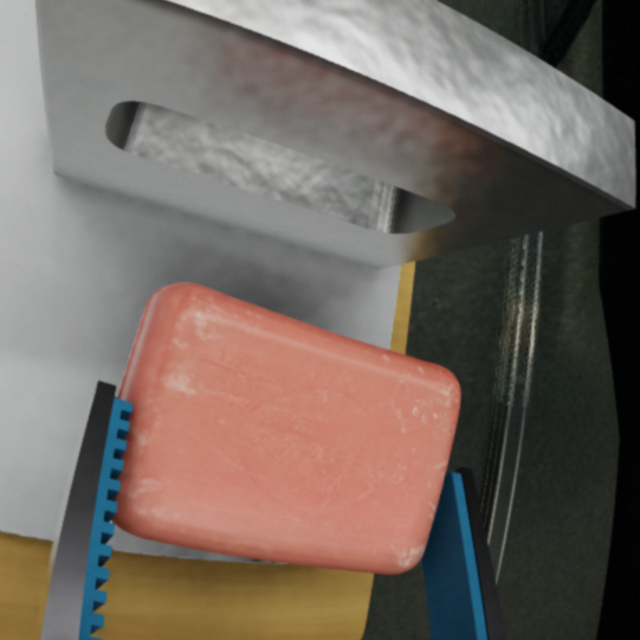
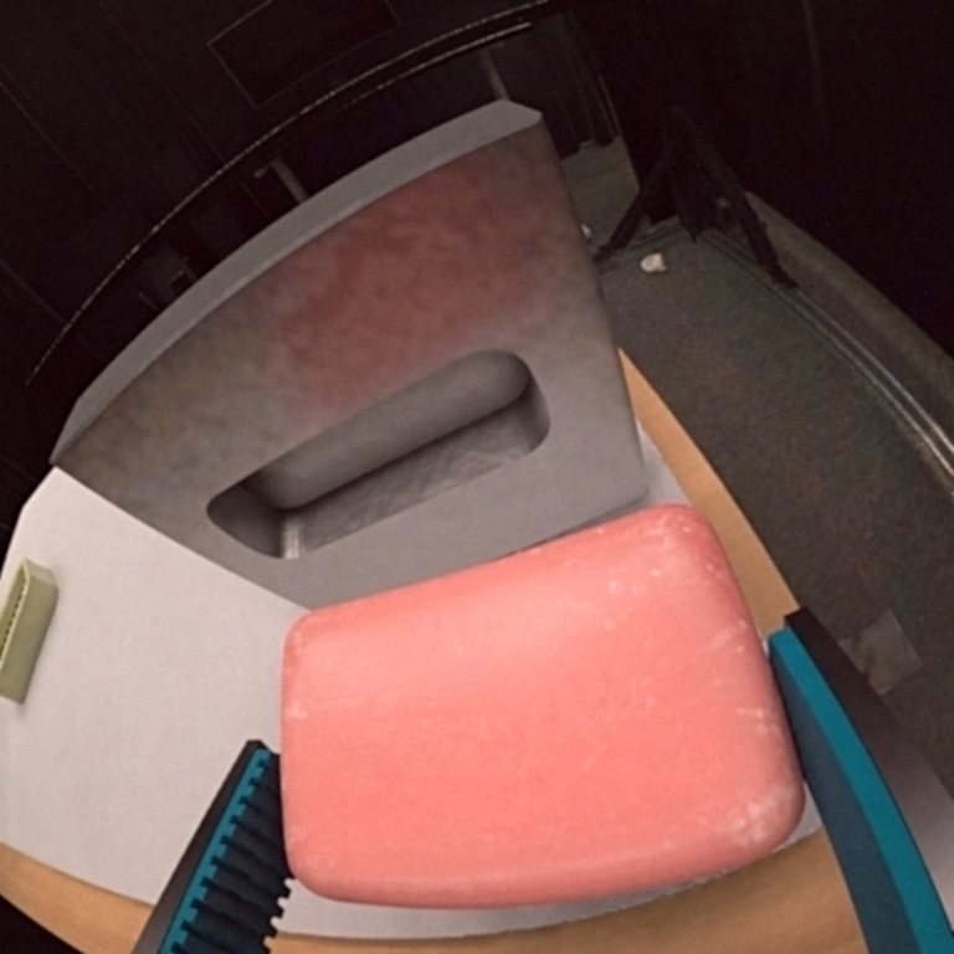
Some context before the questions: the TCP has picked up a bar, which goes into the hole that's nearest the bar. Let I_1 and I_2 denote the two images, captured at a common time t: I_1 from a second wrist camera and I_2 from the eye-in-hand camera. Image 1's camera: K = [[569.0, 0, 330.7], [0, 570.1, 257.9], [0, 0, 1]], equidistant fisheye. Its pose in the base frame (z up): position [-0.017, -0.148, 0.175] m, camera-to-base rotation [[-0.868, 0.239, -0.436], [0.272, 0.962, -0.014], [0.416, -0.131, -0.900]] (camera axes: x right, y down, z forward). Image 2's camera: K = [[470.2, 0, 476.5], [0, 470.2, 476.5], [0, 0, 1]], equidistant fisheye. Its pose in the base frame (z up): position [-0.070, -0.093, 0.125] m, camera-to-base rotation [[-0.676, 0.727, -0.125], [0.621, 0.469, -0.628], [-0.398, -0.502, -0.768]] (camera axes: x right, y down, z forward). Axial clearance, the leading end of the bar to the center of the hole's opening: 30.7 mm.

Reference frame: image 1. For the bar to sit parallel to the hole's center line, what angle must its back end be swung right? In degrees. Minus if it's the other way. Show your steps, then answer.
Leading end at (317, 329)
50 mm back along its center line: (264, 535)
If it were straight, that would be at (277, 534)
The difference has a component of 13.4 px left
At about 4.33 px/mm, that's 13.4 / 4.33 = 3.1 mm
Its back end leans asin(3.1 / 50) = 4° that way, so its leading end points right
Answer: +4

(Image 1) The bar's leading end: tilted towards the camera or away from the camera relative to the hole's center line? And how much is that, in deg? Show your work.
If it were straight, the bar would be seen about 84° from end-on
It's seen about 81° from end-on
Its back end leans 84 - 81 = 3° towards the camera, so its leading end points away from the camera
Answer: 3 degrees away

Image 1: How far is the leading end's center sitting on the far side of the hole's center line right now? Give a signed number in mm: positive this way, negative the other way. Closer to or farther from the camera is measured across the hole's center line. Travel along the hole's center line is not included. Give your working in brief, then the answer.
Image 1: leading end at (317, 329), hole at (282, 177)
Image 2: leading end at (485, 583), hole at (366, 475)
Let g be the gap along the axis, d the offset away from image 1's camera, and s the offset to the right in image 1
s ≈ 14.9 mm
In image 1 it looks 32.7 mm out along the axis: 0.94 g + 0.34 d - 0.02 s = 32.7
In image 2 it looks 18.9 mm across the axis (right is positive): 0.77 d + 0.64 s = 18.9
Solving: g = 30.7 mm, d = 12.2 mm
Answer: +12.2

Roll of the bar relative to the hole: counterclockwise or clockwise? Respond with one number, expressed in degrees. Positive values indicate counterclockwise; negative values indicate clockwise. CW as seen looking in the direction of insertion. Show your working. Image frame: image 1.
Across its leading end, its midline runs from (172, 279) to (435, 367)
Matched to the hole, that would run from (171, 279) to (438, 367)
So it's rolled about 2° clockwise
Answer: -2
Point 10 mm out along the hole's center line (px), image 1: (272, 218)
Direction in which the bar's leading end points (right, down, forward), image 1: [0.24, -0.93, 0.29]
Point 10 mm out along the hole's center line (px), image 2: (370, 512)
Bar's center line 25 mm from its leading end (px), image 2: (506, 720)
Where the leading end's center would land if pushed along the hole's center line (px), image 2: (453, 456)
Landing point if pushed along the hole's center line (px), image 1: (340, 206)
